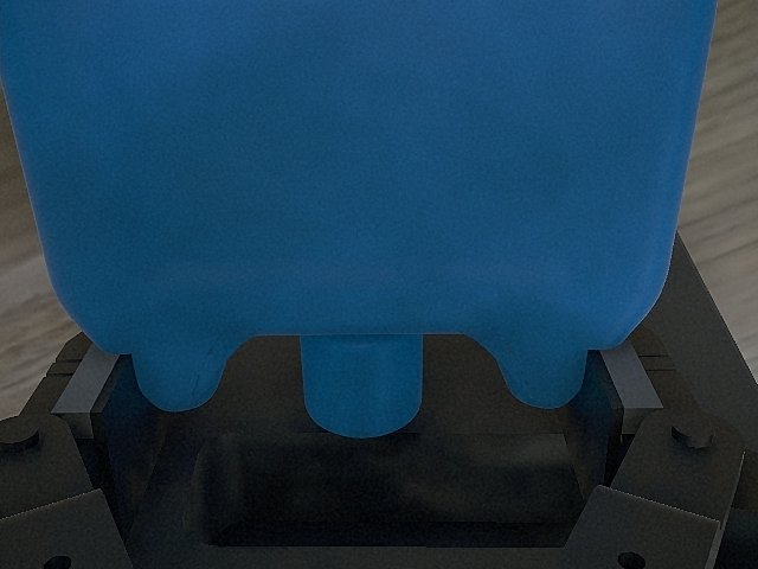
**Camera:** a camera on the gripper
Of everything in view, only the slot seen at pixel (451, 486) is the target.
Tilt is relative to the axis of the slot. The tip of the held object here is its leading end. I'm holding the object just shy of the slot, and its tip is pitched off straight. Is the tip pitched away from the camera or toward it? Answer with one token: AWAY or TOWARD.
TOWARD
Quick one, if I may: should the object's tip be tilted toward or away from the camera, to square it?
Away
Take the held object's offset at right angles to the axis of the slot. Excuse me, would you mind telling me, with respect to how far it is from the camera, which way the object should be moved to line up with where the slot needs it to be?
Nearer the camera
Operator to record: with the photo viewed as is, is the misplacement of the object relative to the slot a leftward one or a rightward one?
Leftward
